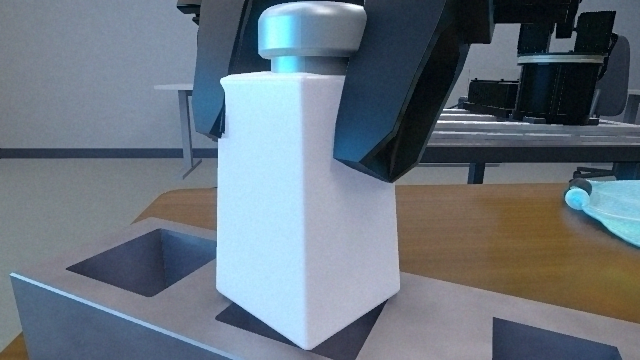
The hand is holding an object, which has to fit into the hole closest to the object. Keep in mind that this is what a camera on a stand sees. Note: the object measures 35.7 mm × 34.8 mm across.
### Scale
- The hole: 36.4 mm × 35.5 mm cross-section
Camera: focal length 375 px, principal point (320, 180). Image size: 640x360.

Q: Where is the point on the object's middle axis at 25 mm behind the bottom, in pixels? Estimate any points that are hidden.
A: (309, 201)
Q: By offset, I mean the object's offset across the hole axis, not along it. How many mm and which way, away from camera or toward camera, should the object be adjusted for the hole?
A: 1.9 mm toward the camera.
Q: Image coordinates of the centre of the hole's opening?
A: (312, 299)
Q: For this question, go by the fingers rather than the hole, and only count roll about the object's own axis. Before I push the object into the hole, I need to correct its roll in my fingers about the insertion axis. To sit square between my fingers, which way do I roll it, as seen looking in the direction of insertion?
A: Counterclockwise
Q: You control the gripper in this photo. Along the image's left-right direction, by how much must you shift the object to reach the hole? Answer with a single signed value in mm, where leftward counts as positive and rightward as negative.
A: -1.1 mm
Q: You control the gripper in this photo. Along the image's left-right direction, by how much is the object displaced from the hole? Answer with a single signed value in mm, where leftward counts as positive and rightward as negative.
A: +1.1 mm
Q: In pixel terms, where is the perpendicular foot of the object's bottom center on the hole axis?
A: (312, 295)
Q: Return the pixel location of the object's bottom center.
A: (308, 291)
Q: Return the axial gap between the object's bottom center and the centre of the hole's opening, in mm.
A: 1.2
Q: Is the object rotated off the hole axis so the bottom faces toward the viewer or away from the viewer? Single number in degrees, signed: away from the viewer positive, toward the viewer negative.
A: -1
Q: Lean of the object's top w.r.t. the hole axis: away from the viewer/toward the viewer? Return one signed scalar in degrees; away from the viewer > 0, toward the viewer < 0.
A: 1
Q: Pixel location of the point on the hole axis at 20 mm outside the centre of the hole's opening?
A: (313, 228)
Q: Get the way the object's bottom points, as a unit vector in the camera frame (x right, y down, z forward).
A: [-0.01, 0.97, 0.25]
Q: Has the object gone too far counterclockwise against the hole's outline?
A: No
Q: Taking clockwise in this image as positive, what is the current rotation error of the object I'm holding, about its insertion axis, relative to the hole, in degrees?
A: +19°
